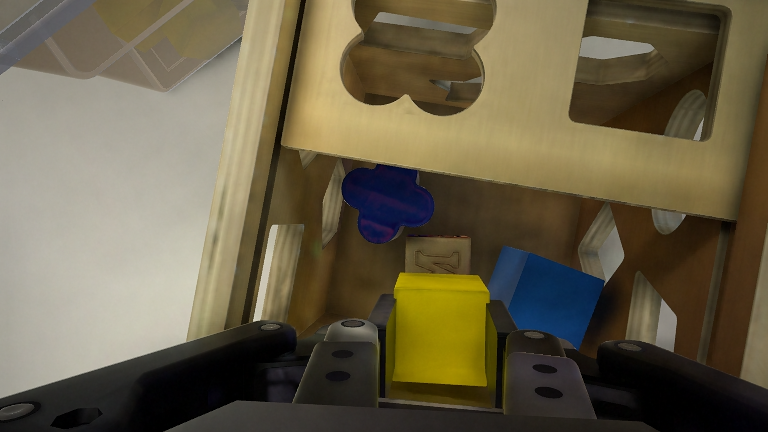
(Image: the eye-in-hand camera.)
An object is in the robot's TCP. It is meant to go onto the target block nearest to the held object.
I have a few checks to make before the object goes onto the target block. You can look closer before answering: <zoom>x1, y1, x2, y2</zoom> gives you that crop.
<zoom>300, 190, 540, 430</zoom>
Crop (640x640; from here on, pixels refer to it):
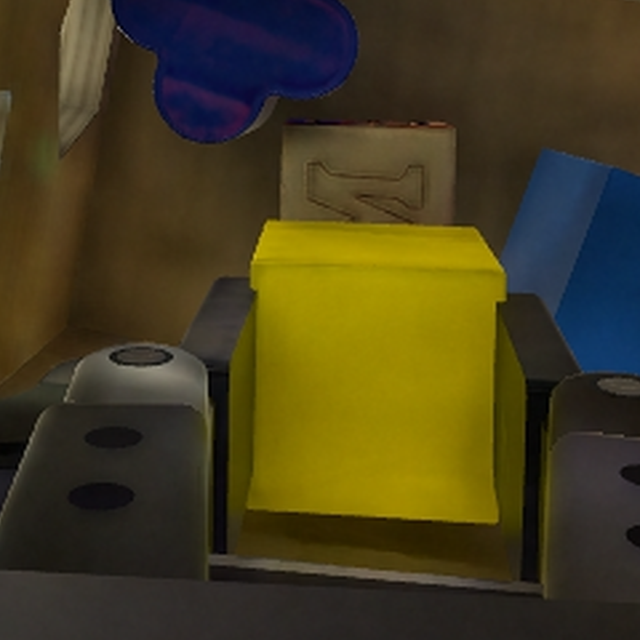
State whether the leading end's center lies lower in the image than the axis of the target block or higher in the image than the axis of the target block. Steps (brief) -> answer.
Leading end at (367, 327), target block at (367, 213)
Gap along the axis ≈ 34.7 mm
Pushed straight on, it lands at (362, 287)
Its miss has a component of 74.9 px down in the image
Scale that way ≈ 5.85 px/mm
Offset = 74.9 / 5.85 = 12.8 mm
=> lower
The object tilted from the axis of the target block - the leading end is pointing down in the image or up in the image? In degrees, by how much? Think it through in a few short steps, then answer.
Leading end at (367, 327)
20 mm back along its center line: (371, 368)
If it were straight, that would be at (372, 358)
The difference has a component of 10.0 px down in the image
At about 7.99 px/mm, that's 10.0 / 7.99 = 1.3 mm
Its tail end leans asin(1.3 / 20) = 4° that way, so its leading end points up in the image
=> 4° up
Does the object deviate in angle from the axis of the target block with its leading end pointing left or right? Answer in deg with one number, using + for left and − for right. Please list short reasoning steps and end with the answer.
Leading end at (367, 327)
20 mm back along its center line: (371, 368)
If it were straight, that would be at (372, 358)
The difference has a component of 0.5 px left
At about 8.01 px/mm, that's 0.5 / 8.01 = 0.1 mm
Its tail end leans asin(0.1 / 20) = 0° that way
=> 0
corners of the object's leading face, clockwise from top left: (265, 218), (477, 226), (471, 437), (260, 425)
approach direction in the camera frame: [0.09, 0.02, 1.00]
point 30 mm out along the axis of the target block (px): (372, 233)
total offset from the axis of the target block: 12.8 mm
